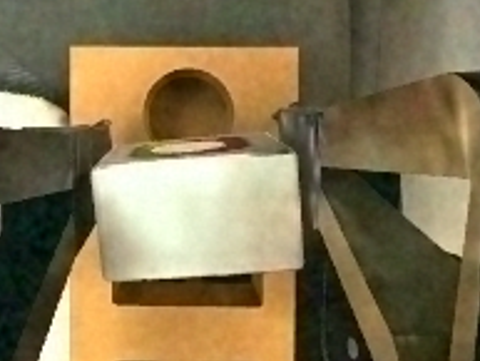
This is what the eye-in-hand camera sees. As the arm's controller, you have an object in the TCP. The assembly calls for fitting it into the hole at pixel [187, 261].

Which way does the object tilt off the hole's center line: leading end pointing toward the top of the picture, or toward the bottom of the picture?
up

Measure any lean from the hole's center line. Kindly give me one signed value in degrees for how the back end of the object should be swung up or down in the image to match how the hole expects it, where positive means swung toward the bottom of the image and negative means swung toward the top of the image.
-6°

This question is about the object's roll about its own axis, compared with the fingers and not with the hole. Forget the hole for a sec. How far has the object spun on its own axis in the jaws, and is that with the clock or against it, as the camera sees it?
2 degrees against the clock

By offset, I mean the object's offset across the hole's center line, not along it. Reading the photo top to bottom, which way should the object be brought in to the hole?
Toward the bottom

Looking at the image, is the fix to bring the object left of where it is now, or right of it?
The fix is to bring it left.

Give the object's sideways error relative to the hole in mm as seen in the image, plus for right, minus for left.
+2 mm

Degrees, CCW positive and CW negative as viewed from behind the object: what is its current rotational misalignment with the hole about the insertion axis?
5°

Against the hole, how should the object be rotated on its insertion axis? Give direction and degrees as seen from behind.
Clockwise 5°

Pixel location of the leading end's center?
(194, 179)

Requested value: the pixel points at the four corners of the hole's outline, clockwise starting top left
(112, 215), (263, 216), (262, 307), (111, 306)

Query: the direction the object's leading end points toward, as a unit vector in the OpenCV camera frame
[0.02, -0.13, 0.99]

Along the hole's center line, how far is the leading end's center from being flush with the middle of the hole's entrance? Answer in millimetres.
Hard to tell from nearly end-on: about 0 to 12 mm. A look from the side would help.

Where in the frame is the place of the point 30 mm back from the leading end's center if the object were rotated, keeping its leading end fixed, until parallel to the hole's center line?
(197, 195)

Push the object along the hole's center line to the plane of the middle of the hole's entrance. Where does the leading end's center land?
(193, 176)
